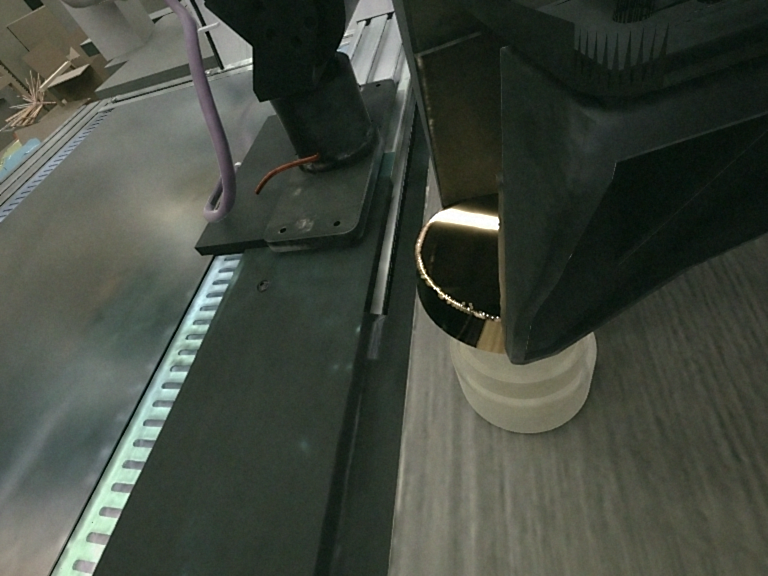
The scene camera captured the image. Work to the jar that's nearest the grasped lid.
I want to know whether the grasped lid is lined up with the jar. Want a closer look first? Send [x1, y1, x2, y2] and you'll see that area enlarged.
[330, 140, 630, 440]
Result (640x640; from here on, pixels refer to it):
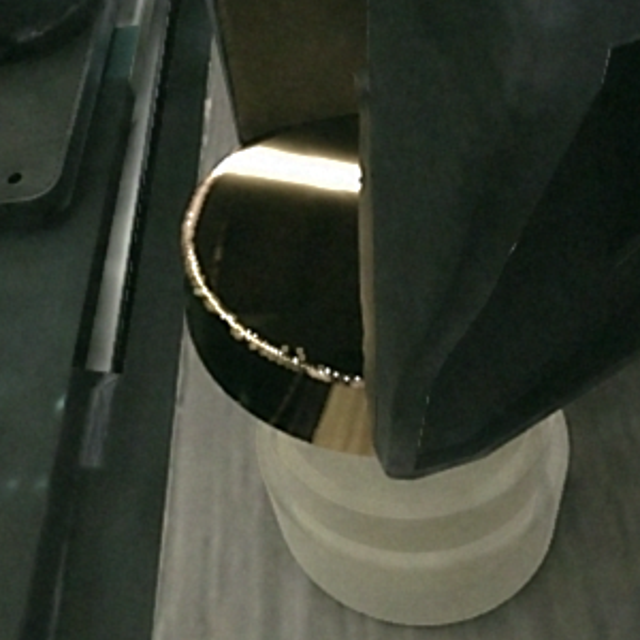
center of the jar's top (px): [400, 387]
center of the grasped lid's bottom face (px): [368, 303]
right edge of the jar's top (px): [556, 378]
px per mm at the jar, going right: 6.2
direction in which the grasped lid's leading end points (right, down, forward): [0.10, 0.67, 0.74]
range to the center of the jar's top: 15.4 cm
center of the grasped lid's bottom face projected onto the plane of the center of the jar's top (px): [377, 386]

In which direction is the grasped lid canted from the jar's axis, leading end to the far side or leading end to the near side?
near side

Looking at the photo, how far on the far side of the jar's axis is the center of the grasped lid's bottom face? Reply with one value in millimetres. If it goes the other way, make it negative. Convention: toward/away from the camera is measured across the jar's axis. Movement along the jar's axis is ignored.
0

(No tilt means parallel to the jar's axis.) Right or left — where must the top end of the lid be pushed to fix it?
It must be pushed to the left.

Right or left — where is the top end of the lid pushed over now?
It is pushed over to the right.
